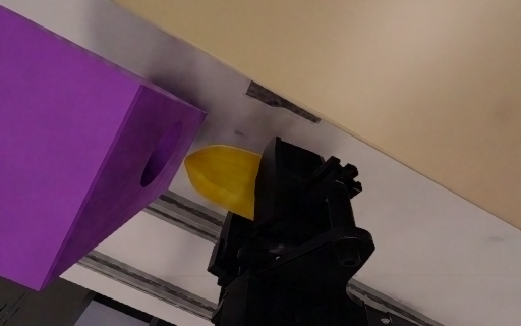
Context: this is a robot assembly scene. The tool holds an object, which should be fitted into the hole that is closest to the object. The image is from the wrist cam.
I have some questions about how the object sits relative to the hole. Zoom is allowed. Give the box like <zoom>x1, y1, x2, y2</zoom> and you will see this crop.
<zoom>70, 50, 260, 240</zoom>
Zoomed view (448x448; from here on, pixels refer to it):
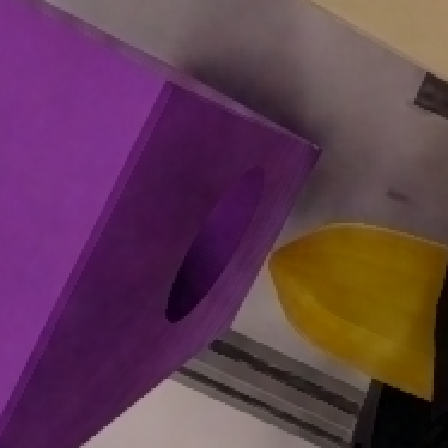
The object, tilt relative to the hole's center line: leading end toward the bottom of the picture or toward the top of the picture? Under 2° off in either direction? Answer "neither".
down
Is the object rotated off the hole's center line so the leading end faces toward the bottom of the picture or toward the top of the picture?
down
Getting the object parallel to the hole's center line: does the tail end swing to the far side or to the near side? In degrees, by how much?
10° to the near side
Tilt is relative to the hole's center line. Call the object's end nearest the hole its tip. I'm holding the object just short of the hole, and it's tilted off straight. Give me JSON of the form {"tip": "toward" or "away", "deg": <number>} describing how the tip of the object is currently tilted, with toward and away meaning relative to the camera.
{"tip": "toward", "deg": 10}
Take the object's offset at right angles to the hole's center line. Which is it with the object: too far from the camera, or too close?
Too close to the camera, 3.3 mm.
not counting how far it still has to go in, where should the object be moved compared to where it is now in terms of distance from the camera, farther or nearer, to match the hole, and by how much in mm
farther, 3.3 mm
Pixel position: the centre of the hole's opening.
(219, 244)
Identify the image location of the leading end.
(269, 258)
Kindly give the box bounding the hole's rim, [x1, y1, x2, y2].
[166, 166, 264, 323]
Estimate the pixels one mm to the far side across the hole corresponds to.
1.2
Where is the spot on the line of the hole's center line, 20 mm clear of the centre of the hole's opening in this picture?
(311, 291)
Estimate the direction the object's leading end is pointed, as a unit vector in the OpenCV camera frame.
[-0.88, -0.36, -0.32]
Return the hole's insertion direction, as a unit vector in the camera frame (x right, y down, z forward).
[-0.87, -0.47, -0.13]
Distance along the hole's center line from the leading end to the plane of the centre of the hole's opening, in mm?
10.2 mm
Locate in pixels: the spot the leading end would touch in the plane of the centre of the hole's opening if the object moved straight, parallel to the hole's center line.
(220, 233)
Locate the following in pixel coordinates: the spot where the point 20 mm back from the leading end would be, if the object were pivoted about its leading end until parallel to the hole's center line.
(361, 306)
